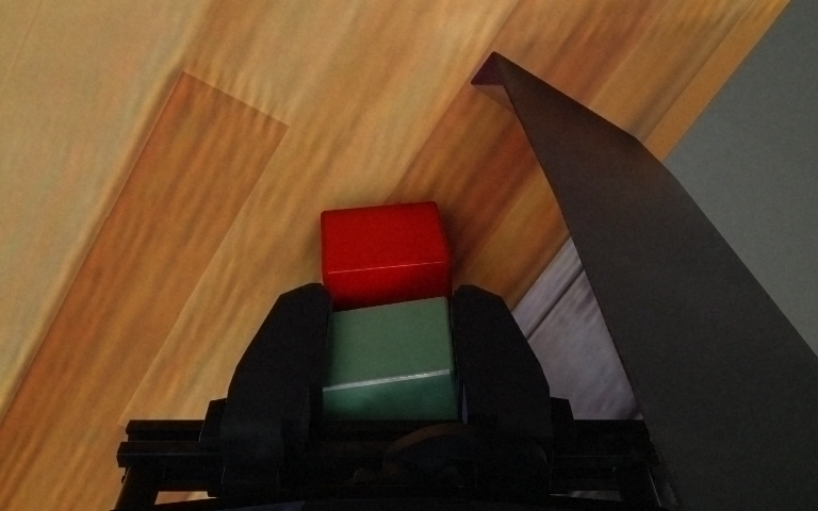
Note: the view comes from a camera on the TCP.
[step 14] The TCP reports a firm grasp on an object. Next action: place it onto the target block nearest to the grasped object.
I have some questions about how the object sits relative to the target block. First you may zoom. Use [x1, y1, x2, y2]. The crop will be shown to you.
[270, 200, 540, 470]
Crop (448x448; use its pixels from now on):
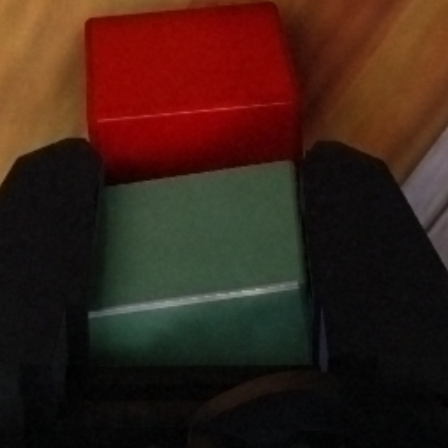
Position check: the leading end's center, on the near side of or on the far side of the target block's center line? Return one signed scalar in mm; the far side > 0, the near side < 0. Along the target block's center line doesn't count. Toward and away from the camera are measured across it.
+4.0
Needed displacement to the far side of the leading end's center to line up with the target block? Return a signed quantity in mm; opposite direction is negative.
-4.0
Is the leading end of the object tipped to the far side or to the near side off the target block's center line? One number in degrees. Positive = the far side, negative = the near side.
+3
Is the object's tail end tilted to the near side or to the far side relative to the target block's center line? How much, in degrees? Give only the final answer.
3 deg to the near side
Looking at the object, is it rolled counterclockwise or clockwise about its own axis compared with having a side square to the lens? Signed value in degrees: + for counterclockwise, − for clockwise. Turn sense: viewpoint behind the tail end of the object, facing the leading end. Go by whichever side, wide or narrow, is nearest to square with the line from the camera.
+10
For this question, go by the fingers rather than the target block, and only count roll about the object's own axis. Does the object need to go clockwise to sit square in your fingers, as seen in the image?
Yes
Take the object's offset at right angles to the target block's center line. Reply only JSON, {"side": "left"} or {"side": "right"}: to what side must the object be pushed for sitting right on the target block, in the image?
{"side": "right"}
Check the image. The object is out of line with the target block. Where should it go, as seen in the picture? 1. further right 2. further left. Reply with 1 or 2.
1
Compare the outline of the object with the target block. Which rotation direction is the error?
Counterclockwise
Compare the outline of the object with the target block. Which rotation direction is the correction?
Clockwise
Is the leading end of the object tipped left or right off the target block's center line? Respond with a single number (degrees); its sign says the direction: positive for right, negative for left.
+4
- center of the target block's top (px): (201, 194)
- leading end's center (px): (203, 262)
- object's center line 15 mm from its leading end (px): (203, 329)
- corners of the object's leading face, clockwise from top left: (78, 188), (293, 157), (322, 331), (120, 359)
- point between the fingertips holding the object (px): (201, 209)
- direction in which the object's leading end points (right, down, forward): [-0.02, -0.48, 0.88]
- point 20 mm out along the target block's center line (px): (213, 281)
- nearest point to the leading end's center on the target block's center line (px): (207, 238)
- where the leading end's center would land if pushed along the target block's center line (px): (197, 217)
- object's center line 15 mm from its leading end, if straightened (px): (212, 332)
